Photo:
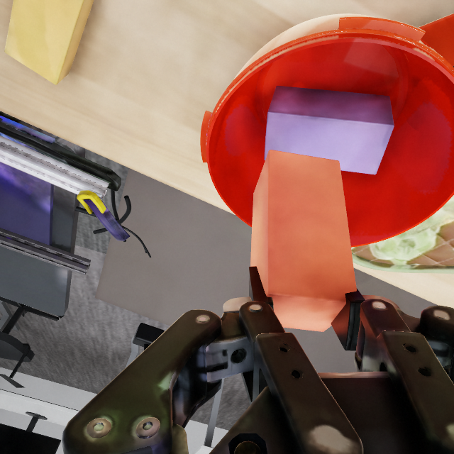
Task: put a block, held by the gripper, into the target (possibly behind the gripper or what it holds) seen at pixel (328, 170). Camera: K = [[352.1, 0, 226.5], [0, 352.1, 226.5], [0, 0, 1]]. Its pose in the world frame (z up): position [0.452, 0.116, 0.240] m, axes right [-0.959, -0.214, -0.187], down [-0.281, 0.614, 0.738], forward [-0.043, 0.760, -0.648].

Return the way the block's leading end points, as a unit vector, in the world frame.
[0.15, -0.10, -0.98]
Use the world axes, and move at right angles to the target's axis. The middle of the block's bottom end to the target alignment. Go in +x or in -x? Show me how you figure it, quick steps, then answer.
Move right ≈ 18.1 mm, along [-0.94, -0.35, 0.00]
Move away from the camera ≈ 0.6 mm, along [-0.35, 0.94, 0.00]
x: 18.1 × -0.94 + 0.6 × -0.35 = -17.2 mm
Answer: -x
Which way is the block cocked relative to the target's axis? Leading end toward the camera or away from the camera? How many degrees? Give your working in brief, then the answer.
Leading end at (293, 178)
50 mm back along its center line: (297, 259)
If it were straight, that would be at (286, 249)
The difference has a component of 9.9 px away from the camera
At about 1.35 px/mm, that's 9.9 / 1.35 = 7.3 mm
Its tail end leans asin(7.3 / 50) = 8° that way, so its leading end points toward the camera
Answer: 8 deg toward
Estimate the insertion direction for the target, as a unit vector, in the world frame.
[0.00, 0.00, -1.00]
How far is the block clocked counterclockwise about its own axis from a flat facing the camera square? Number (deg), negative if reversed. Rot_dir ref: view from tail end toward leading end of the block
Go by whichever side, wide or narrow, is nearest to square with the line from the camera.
-19
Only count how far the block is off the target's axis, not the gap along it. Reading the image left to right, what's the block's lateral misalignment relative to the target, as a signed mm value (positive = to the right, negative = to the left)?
-18.1 mm
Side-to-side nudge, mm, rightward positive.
18.1 mm
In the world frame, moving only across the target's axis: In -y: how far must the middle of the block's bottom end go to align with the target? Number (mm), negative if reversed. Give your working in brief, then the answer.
Move right ≈ 18.1 mm, along [-0.94, -0.35, 0.00]
Move away from the camera ≈ 0.6 mm, along [-0.35, 0.94, 0.00]
y: 18.1 × -0.35 + 0.6 × 0.94 = -5.8 mm
Answer: 5.8
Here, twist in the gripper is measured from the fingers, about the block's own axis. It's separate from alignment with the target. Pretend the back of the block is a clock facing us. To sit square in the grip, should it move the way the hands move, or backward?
It should move backward, 9°.
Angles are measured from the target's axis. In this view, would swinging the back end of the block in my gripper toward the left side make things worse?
No
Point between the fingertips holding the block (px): (291, 284)
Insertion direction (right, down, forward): [0.19, -0.74, 0.65]
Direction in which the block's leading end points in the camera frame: [0.07, -0.83, 0.55]
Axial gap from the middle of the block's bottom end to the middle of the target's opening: 8.0 mm
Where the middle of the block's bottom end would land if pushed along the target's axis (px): (294, 168)
